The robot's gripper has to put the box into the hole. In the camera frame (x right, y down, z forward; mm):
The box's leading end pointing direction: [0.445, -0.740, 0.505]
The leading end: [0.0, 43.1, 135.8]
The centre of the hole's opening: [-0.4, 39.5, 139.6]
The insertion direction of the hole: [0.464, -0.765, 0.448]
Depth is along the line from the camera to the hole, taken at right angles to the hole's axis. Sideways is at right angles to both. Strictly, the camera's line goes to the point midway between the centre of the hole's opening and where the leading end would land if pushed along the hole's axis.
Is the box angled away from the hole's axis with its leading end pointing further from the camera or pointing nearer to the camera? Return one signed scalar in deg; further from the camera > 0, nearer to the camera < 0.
+4
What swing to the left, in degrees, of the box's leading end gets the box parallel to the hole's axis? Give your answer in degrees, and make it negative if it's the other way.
-1
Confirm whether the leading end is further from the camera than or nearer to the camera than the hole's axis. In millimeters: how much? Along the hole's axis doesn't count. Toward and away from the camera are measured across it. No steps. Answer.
2 mm nearer
